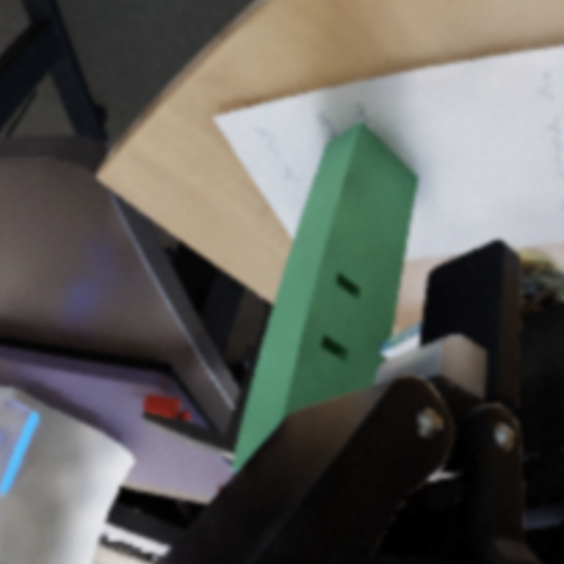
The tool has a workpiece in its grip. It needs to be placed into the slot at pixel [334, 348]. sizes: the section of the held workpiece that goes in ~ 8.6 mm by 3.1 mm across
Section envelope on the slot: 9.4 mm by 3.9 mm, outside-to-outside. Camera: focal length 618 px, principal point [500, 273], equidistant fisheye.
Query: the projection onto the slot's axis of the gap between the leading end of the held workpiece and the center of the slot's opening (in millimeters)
13.3 mm

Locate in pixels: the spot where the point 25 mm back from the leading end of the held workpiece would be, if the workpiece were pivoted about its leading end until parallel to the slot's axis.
[466, 327]

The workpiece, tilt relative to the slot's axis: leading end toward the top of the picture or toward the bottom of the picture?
Down

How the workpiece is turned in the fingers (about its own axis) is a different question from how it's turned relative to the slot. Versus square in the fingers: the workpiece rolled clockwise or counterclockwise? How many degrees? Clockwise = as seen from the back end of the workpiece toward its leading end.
Hard to tell from this view: probably between 8° clockwise and 22° counterclockwise. I'd look again from closer, or from another side.

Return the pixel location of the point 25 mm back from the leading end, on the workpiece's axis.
[463, 316]

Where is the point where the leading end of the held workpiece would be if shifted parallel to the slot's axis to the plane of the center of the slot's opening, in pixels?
[355, 364]

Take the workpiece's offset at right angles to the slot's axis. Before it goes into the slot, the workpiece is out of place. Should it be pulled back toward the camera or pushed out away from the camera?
Pulled back

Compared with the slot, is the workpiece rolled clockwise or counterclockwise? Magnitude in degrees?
Hard to tell from this view: somewhere between 6° clockwise and 24° counterclockwise. I'd look again from closer, or from another side.

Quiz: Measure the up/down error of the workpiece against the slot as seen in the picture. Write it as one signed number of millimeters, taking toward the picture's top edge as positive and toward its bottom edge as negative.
-6.1 mm

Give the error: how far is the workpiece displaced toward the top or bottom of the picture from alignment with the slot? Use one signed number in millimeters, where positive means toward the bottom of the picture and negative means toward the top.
+6.1 mm

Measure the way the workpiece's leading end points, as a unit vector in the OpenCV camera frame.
[-0.80, 0.42, 0.43]

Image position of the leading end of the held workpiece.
[390, 353]

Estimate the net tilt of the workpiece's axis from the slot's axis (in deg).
6°
